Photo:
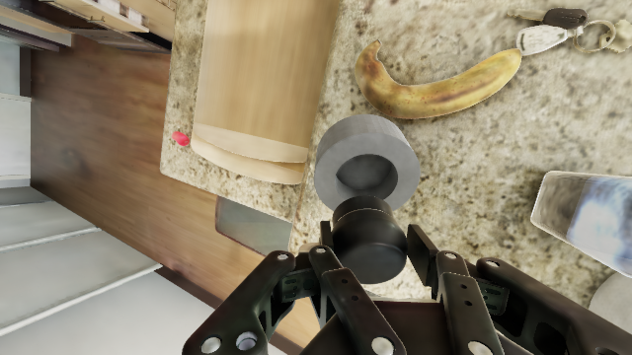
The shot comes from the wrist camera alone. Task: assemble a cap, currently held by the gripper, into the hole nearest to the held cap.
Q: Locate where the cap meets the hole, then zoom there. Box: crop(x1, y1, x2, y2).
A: crop(240, 120, 410, 290)
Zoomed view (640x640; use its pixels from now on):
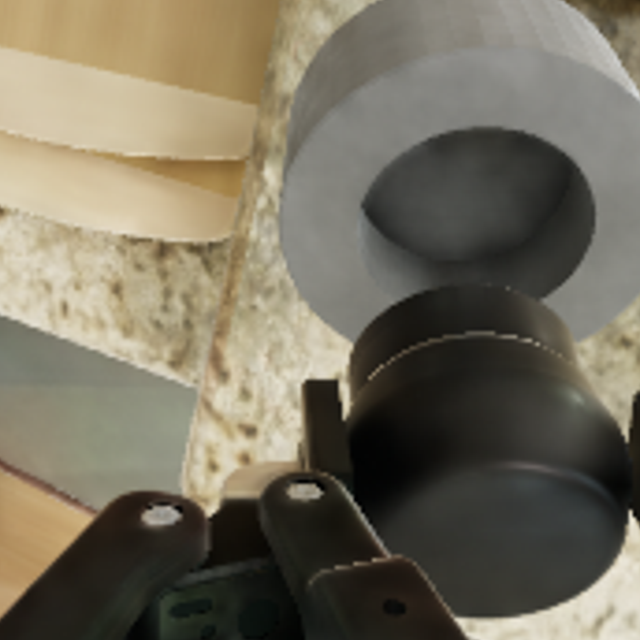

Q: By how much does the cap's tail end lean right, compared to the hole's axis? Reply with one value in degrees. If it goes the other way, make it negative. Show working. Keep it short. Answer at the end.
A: Leading end at (461, 373)
30 mm back along its center line: (482, 490)
If it were straight, that would be at (479, 492)
The difference has a component of 3.4 px right
At about 5.64 px/mm, that's 3.4 / 5.64 = 0.6 mm
Its tail end leans asin(0.6 / 30) = 1° that way, so its leading end points left
So: 1

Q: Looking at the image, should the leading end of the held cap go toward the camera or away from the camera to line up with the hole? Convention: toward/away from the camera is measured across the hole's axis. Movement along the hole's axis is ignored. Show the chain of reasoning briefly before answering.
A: Leading end at (461, 373), hole at (474, 231)
Gap along the axis ≈ 41.4 mm
Pushed straight in, it lands at (442, 254)
Its miss has a component of 17.5 px away from the camera
Scale that way ≈ 3.28 px/mm
Offset = 17.5 / 3.28 = 5.3 mm
So: toward

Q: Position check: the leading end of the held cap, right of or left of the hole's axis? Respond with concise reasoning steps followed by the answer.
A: Leading end at (461, 373), hole at (474, 231)
Gap along the axis ≈ 41.4 mm
Pushed straight in, it lands at (442, 254)
Its miss has a component of 35.5 px left
Scale that way ≈ 4.16 px/mm
Offset = 35.5 / 4.16 = 8.5 mm
So: left
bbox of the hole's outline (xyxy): [356, 127, 594, 320]
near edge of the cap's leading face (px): (443, 285)
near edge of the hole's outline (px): (457, 129)
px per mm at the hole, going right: 4.2
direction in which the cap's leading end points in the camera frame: [0.04, -0.55, 0.84]
